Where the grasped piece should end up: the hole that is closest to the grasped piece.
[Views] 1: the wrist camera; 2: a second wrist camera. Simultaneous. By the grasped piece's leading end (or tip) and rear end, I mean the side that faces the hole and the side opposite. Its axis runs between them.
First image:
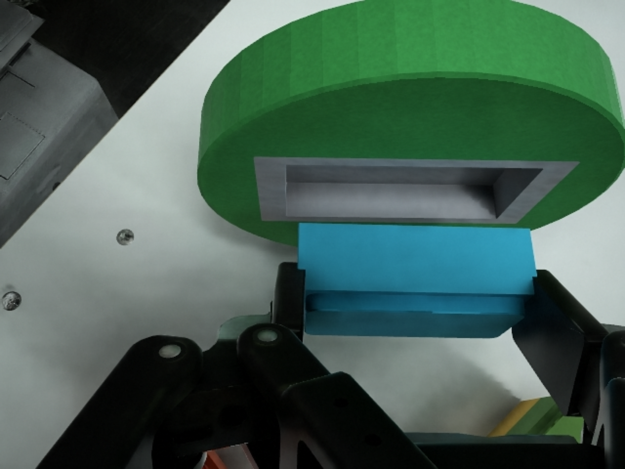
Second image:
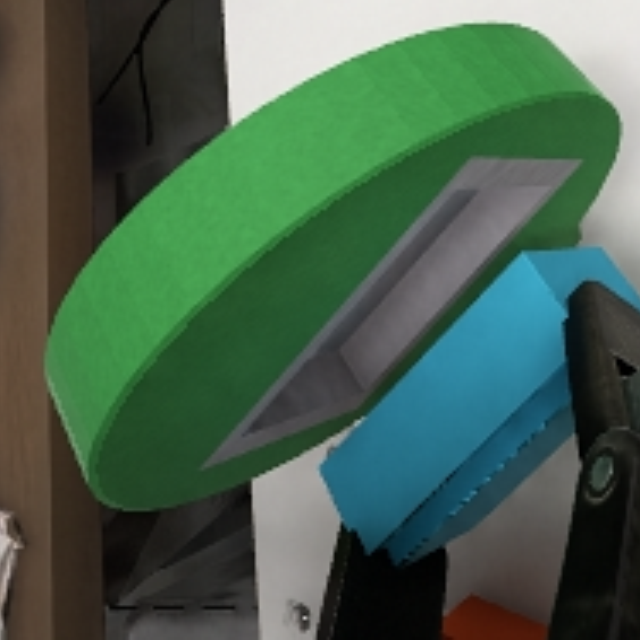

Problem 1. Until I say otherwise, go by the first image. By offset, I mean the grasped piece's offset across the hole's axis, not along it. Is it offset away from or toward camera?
Away
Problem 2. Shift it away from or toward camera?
Toward
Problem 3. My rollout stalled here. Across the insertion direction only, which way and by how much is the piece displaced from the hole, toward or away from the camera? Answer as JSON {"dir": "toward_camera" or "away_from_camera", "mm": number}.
{"dir": "away_from_camera", "mm": 6.6}
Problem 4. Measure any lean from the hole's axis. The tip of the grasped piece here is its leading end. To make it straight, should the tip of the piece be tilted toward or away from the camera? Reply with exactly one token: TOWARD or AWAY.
TOWARD
